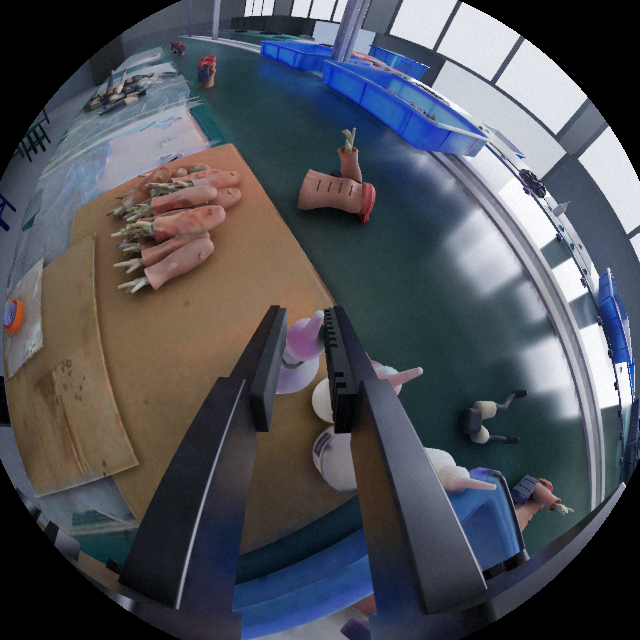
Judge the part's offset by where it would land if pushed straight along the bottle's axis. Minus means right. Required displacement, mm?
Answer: 5.0 mm
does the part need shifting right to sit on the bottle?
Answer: no
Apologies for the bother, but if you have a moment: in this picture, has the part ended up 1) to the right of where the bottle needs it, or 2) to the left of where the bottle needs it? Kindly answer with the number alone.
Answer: 1
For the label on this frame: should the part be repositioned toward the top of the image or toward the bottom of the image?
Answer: Bottom
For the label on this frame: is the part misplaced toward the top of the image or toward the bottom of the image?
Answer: Top
